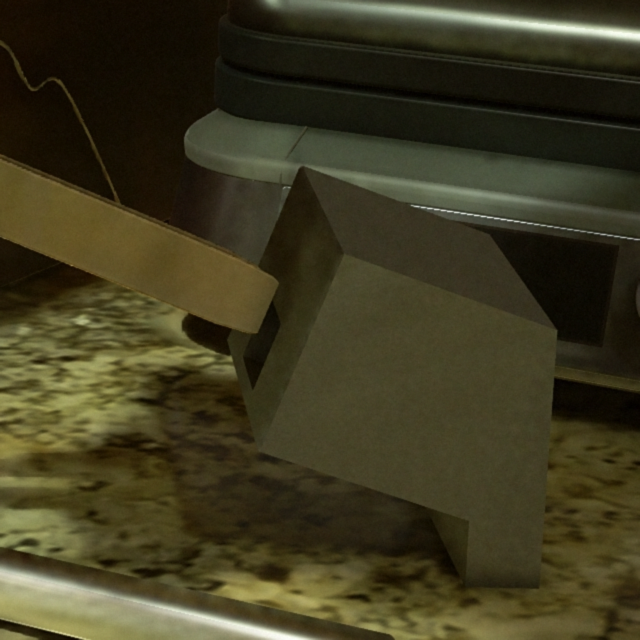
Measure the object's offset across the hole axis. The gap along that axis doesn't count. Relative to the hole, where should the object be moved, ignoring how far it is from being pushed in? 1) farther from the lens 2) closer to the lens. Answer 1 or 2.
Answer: 1
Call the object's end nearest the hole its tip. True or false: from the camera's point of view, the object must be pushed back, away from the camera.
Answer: True
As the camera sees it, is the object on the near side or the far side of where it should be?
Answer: the near side
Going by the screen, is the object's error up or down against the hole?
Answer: The error is up on the screen.
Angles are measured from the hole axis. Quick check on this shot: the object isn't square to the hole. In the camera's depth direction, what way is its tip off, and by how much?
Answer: Away from the camera, 2°
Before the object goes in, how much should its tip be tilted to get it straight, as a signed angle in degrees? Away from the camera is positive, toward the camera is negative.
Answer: -2°
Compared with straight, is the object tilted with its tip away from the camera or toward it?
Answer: It's tilted with its tip away from the camera.
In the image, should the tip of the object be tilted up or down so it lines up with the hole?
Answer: up
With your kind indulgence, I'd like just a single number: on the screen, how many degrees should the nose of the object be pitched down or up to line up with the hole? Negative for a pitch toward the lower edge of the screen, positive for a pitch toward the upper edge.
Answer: +3°
